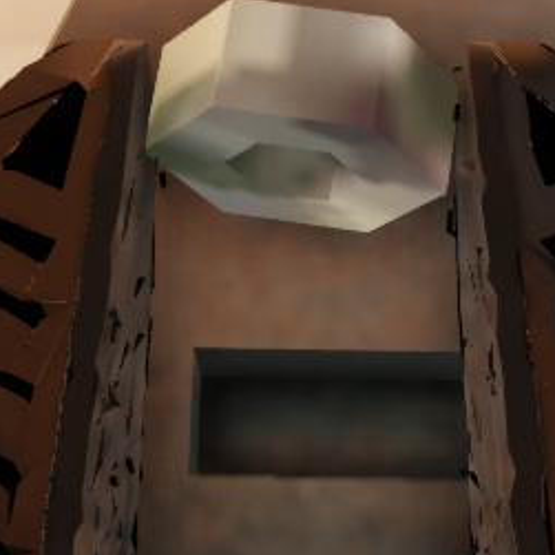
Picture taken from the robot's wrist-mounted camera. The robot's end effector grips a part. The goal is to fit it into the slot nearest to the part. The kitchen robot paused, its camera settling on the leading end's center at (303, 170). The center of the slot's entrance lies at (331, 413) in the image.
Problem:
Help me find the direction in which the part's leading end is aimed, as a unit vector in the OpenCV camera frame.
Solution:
[-0.01, 0.40, 0.92]

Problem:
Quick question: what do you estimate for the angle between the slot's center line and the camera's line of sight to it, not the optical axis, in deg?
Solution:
12 degrees

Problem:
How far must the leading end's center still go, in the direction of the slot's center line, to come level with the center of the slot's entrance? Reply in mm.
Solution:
Unclear when looking along the axis: probably 21 to 35 mm. A look from the side would settle it.

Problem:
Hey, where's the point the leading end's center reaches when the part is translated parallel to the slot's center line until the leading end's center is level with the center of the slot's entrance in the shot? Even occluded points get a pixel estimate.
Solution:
(312, 302)

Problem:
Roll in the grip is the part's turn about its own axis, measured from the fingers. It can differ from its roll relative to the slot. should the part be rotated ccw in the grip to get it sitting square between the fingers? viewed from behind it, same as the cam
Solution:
yes

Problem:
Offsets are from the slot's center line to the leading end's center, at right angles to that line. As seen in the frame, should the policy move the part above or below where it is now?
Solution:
Below

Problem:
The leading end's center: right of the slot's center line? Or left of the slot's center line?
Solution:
Left

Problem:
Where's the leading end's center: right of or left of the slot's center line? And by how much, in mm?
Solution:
Left, 1.0 mm

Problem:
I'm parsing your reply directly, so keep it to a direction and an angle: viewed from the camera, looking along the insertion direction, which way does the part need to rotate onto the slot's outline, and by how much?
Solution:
counterclockwise 7°

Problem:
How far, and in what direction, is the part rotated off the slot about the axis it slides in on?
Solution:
7 degrees clockwise

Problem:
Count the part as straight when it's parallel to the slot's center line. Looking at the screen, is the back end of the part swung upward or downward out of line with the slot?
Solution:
upward

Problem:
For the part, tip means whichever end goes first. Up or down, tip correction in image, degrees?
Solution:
Up 6°

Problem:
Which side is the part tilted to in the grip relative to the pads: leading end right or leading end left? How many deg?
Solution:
0 degrees
